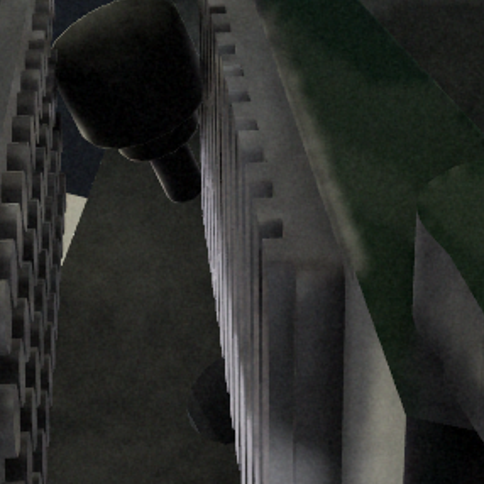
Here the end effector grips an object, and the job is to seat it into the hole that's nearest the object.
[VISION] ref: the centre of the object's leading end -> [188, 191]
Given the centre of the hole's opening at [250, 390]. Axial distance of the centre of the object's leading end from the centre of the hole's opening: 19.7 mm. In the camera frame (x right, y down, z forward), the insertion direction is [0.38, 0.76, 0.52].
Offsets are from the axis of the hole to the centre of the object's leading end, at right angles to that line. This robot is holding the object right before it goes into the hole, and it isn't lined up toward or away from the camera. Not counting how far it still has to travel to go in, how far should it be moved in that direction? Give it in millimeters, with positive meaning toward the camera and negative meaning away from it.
+3 mm

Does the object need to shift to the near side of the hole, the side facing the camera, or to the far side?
near

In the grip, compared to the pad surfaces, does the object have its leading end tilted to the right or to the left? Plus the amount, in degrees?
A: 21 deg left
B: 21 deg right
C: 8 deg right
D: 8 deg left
B

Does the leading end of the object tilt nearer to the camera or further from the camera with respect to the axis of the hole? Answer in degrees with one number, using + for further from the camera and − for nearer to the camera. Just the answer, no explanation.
0

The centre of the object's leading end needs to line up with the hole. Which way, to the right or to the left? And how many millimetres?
3 mm left

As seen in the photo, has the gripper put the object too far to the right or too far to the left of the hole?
It has put it too far to the right.
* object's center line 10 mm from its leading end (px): [141, 96]
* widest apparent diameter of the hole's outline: 134 px
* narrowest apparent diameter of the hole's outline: 91 px
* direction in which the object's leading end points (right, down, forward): [0.39, 0.76, 0.53]
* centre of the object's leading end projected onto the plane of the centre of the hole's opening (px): [268, 357]
